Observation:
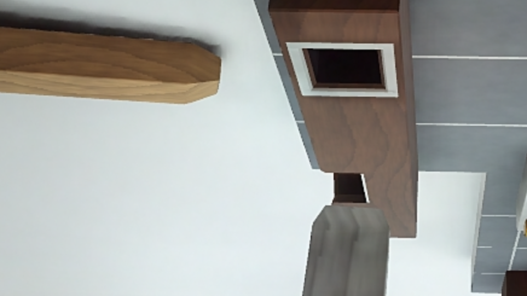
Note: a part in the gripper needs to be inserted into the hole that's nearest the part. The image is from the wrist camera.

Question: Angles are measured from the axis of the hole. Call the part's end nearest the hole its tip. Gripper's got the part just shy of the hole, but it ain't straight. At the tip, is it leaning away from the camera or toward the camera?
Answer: Away
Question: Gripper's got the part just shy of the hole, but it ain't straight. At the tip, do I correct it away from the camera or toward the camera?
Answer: Toward
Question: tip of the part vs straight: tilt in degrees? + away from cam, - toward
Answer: +11°
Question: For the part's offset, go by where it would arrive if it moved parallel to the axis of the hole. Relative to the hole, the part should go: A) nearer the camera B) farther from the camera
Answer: B
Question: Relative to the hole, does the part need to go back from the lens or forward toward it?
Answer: Back from the lens, 4.7 mm.
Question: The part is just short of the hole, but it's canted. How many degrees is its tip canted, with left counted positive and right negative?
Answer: -2°
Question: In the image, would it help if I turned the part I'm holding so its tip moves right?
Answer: No
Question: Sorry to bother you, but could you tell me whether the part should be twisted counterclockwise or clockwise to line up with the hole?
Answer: Counterclockwise
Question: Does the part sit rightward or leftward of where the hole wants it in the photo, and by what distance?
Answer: Rightward, 2.8 mm
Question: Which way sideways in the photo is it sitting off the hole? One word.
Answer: right
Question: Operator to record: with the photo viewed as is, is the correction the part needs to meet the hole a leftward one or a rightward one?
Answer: Leftward
